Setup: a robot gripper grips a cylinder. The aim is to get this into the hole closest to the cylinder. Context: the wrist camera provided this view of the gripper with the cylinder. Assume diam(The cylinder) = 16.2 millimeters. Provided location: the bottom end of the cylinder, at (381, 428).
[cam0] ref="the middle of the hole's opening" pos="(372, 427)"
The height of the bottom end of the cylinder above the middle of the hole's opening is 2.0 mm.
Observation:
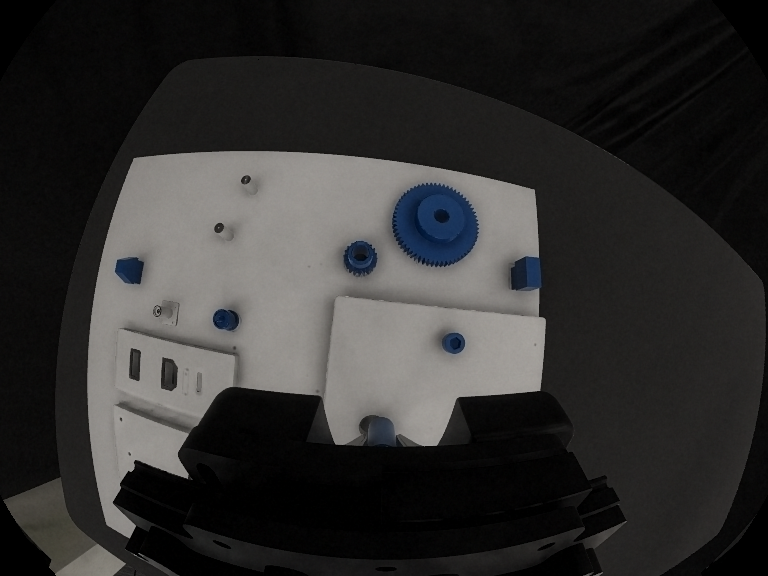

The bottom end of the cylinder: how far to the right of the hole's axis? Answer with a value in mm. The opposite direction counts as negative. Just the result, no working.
5.6
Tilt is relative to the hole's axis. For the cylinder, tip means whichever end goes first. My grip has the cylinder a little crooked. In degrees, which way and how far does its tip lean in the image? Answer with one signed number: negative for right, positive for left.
-4°
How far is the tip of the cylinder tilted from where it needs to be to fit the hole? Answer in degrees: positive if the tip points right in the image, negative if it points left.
+4°
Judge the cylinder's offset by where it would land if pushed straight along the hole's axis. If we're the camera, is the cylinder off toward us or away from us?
away from us
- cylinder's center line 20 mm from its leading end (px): (381, 439)
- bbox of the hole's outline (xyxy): [358, 415, 385, 439]
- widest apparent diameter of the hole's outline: 27 px
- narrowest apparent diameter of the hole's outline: 24 px
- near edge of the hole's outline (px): (369, 415)
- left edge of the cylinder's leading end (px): (368, 430)
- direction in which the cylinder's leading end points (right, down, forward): [-0.01, 0.16, 0.99]
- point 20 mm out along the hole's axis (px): (373, 437)
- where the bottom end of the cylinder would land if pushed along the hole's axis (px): (381, 427)
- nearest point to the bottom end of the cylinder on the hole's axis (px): (372, 428)
